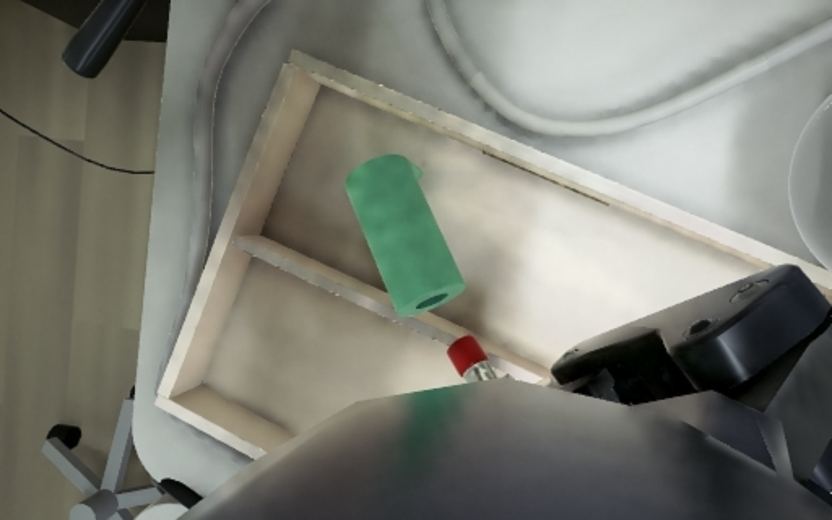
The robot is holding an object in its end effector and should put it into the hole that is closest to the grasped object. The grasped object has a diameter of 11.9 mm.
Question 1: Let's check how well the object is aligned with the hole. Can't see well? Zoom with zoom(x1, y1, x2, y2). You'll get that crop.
zoom(350, 250, 520, 420)
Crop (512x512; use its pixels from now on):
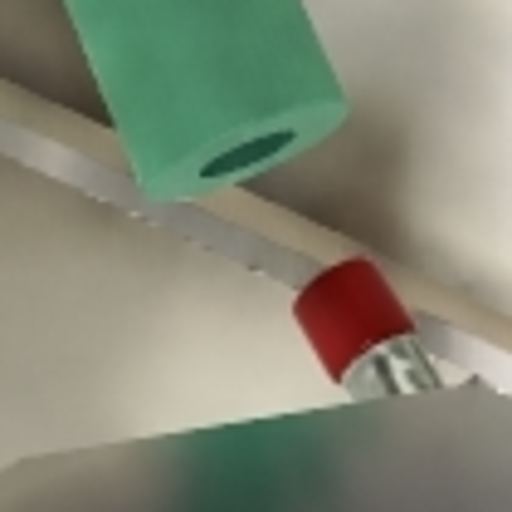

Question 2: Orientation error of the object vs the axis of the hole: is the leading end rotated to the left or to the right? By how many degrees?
8° left

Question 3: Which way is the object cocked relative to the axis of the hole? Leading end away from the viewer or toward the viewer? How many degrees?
14° away

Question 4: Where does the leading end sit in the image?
(327, 278)

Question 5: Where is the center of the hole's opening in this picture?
(248, 154)

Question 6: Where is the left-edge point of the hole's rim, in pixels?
(199, 175)

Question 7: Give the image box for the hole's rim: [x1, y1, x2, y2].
[199, 130, 297, 177]

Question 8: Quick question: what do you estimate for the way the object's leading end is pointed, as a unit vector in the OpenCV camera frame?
[-0.47, -0.72, 0.52]

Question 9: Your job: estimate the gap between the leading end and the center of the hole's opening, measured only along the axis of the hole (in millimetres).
17.6

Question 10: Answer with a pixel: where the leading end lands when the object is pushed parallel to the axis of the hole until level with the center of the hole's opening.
(269, 145)

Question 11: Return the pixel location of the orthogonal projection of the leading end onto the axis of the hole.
(306, 287)
